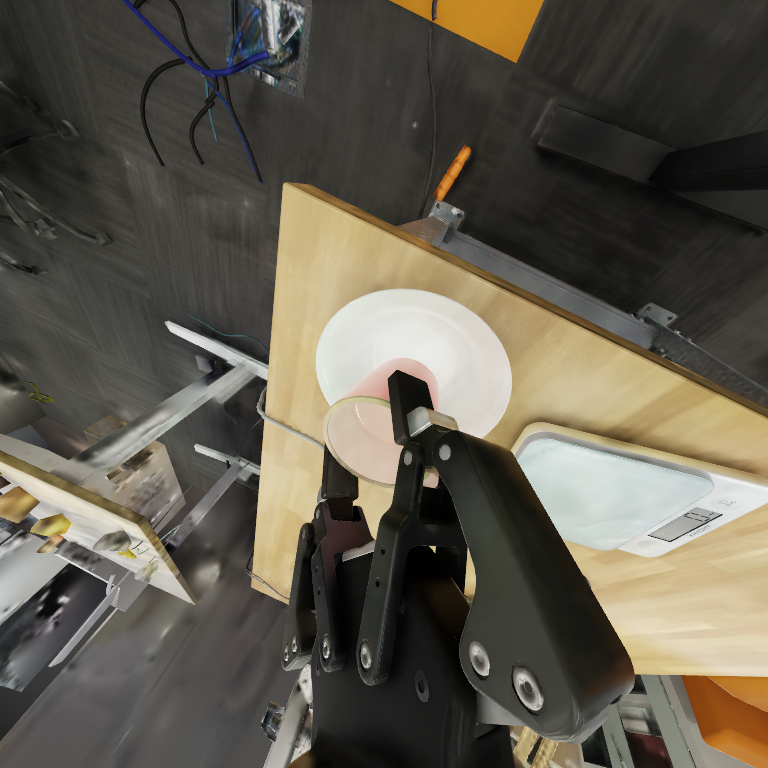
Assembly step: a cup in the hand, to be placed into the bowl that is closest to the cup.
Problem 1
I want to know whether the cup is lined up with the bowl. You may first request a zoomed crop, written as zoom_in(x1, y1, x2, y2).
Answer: zoom_in(260, 140, 610, 490)
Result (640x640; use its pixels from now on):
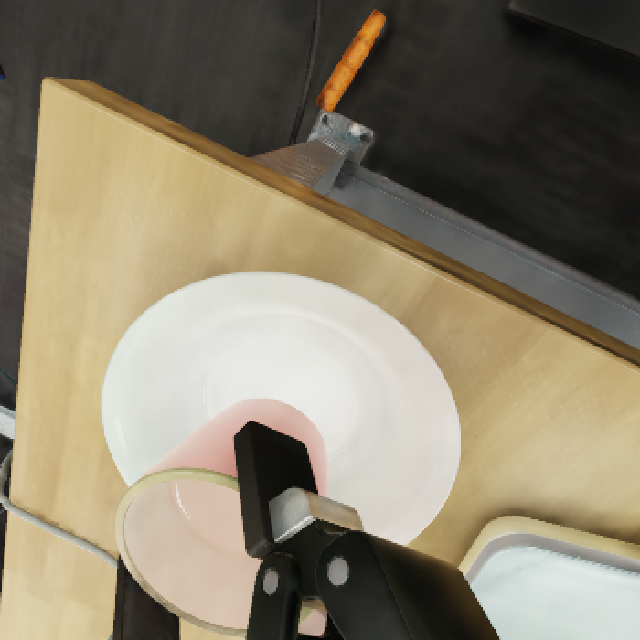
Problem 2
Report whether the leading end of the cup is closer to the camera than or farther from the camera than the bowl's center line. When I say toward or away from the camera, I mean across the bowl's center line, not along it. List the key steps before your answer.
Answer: Leading end at (267, 450), bowl at (264, 455)
Gap along the axis ≈ 10.8 mm
Pushed straight in, it lands at (272, 436)
Its miss has a component of 20.5 px closer to the camera
Scale that way ≈ 1.81 px/mm
Offset = 20.5 / 1.81 = 11.3 mm
Answer: closer
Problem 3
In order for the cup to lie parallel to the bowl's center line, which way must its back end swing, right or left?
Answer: right
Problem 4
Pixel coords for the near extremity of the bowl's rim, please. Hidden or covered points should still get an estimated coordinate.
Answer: (320, 289)
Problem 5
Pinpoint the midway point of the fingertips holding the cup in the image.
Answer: (202, 491)
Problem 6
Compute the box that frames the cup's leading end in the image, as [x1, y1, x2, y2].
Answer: [212, 396, 327, 498]
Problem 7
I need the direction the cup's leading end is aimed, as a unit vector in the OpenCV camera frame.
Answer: [0.33, -0.50, 0.80]
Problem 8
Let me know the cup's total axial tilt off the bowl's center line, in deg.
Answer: 6°
